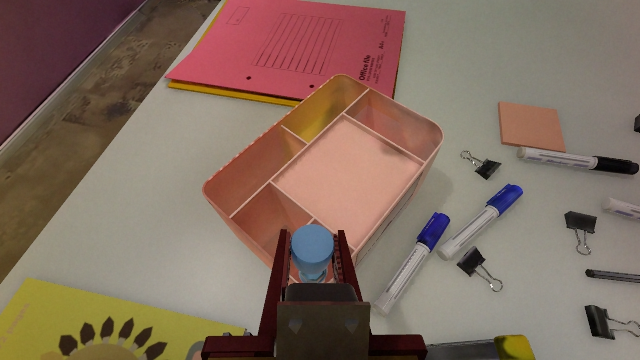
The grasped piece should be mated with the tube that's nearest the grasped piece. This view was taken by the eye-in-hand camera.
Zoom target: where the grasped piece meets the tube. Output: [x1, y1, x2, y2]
[280, 200, 380, 300]
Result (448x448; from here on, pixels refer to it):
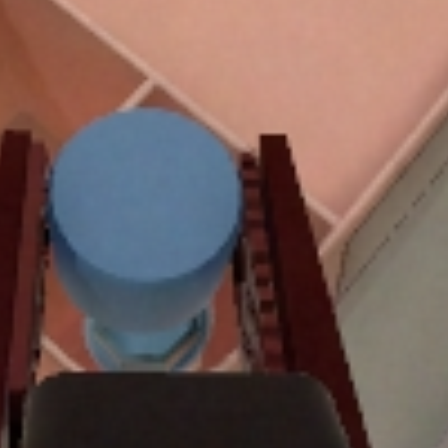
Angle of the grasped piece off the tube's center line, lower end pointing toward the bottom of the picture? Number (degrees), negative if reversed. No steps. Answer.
9
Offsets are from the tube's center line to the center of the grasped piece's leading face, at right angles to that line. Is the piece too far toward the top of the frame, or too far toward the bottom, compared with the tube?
Too far toward the bottom
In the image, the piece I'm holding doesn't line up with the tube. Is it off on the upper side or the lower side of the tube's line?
lower
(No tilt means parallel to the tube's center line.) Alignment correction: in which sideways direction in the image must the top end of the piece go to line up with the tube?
Left
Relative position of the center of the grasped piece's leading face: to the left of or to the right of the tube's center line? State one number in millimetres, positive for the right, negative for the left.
1.3
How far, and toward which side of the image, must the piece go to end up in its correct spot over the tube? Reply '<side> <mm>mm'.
left 1.3mm
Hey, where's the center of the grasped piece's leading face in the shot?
(139, 254)
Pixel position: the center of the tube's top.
(145, 306)
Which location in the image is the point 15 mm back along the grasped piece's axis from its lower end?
(144, 209)
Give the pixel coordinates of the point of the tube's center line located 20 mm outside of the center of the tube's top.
(139, 278)
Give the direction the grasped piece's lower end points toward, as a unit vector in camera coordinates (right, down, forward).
[-0.07, 0.63, 0.77]
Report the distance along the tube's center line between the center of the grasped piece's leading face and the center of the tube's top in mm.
Unclear from nearly end-on: roughly 33 to 58 mm. A side view would settle it.
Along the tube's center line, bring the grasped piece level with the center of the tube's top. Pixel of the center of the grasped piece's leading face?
(152, 320)
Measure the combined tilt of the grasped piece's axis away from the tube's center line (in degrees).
10
